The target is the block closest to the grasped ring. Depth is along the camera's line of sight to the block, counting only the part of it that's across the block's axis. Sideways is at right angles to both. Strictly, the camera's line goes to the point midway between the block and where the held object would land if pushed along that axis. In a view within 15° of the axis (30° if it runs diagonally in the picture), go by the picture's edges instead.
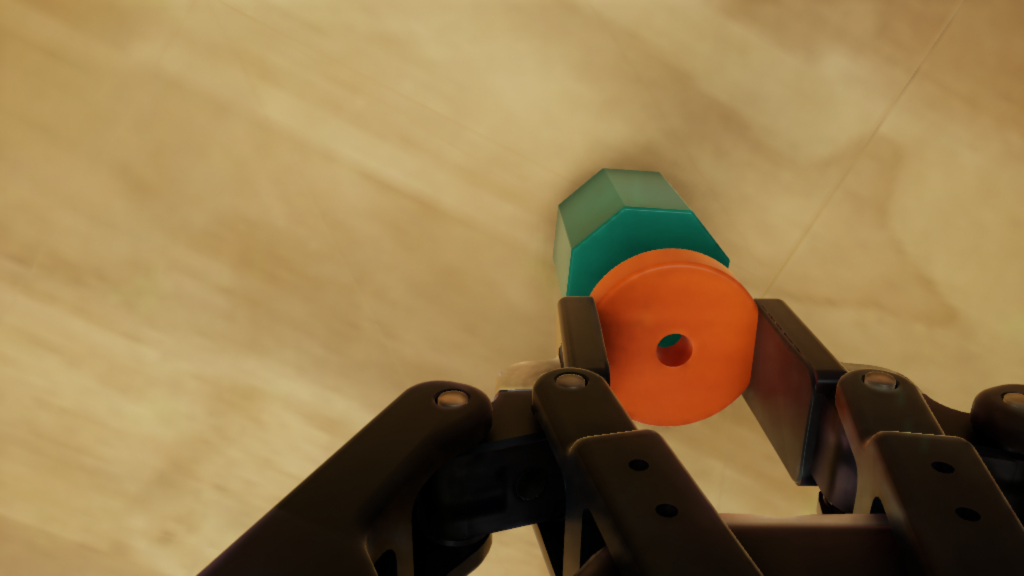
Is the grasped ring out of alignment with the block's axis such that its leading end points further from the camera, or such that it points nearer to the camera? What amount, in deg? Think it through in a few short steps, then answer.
Leading end at (664, 329)
10 mm back along its center line: (674, 348)
If it were straight, that would be at (675, 350)
The difference has a component of 1.4 px nearer to the camera
At about 4.35 px/mm, that's 1.4 / 4.35 = 0.3 mm
Its rear end leans asin(0.3 / 10) = 2° that way, so its leading end points further from the camera
Answer: further, 2°

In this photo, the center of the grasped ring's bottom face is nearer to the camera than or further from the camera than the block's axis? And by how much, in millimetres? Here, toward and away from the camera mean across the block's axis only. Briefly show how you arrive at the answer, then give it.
Leading end at (664, 329), block at (646, 286)
Gap along the axis ≈ 17.7 mm
Pushed straight on, it lands at (649, 297)
Its miss has a component of 11.6 px further from the camera
Scale that way ≈ 3.89 px/mm
Offset = 11.6 / 3.89 = 3.0 mm
Answer: further, 3.0 mm

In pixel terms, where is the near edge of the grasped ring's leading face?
(628, 256)

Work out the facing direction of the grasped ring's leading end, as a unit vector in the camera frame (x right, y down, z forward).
[-0.01, -0.35, 0.94]

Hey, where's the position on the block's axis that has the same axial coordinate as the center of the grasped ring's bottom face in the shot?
(661, 316)
